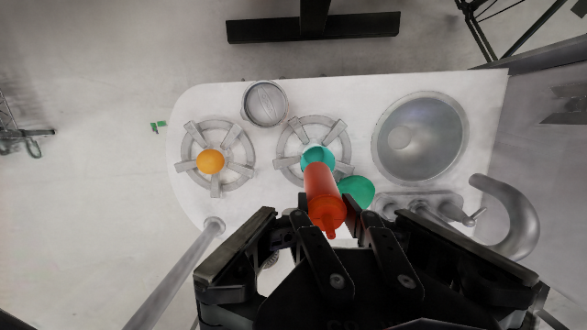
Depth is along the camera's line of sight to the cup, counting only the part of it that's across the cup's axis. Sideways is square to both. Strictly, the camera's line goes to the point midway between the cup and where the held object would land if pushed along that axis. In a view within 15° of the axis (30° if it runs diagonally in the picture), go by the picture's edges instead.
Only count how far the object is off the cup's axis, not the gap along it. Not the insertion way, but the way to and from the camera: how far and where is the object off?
7 mm too far from the camera
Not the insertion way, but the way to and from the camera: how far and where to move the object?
7 mm closer to the camera
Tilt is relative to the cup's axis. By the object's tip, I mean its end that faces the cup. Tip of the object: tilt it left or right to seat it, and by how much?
Left by 2.6°
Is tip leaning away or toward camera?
toward
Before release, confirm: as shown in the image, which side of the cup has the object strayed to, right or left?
Left
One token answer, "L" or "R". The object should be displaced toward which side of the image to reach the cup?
R
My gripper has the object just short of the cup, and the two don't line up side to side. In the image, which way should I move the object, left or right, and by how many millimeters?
Right, 6 mm
